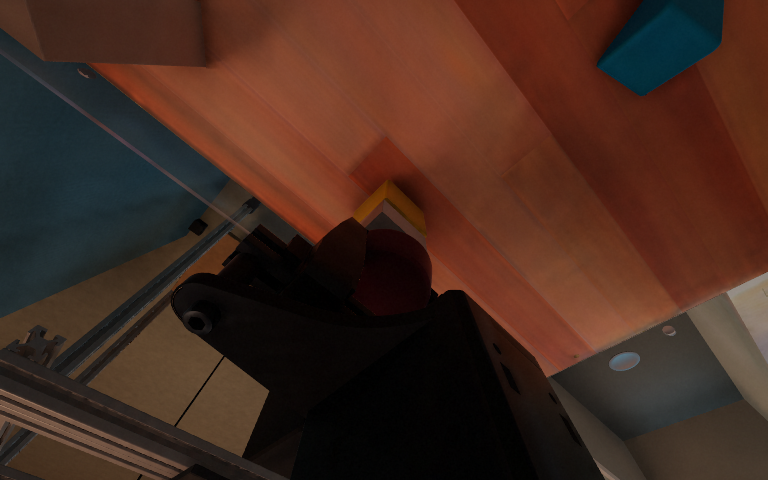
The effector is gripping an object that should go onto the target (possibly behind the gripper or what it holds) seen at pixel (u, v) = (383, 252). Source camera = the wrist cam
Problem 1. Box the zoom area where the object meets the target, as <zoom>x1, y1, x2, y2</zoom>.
<zoom>300, 160, 450, 310</zoom>
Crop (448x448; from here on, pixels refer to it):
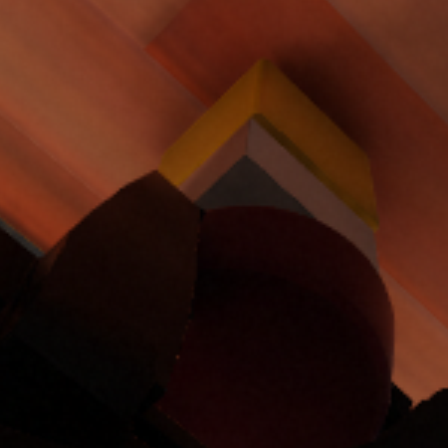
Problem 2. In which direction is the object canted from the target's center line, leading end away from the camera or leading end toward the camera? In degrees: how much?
toward, 1°
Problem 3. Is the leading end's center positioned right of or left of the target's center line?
right
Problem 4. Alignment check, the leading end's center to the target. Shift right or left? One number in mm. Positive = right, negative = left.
-2
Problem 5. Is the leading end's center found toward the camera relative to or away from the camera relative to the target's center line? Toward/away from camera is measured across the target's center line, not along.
away
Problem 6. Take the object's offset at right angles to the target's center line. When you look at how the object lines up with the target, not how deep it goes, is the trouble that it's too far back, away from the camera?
Yes
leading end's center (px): (255, 323)
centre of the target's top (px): (248, 275)
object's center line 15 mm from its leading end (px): (244, 388)
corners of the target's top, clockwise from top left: (115, 274), (245, 151), (383, 276), (250, 382)
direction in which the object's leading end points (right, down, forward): [0.10, -0.49, 0.87]
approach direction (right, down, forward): [0.05, -0.49, 0.87]
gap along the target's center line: 8 mm
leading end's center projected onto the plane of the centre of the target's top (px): (257, 293)
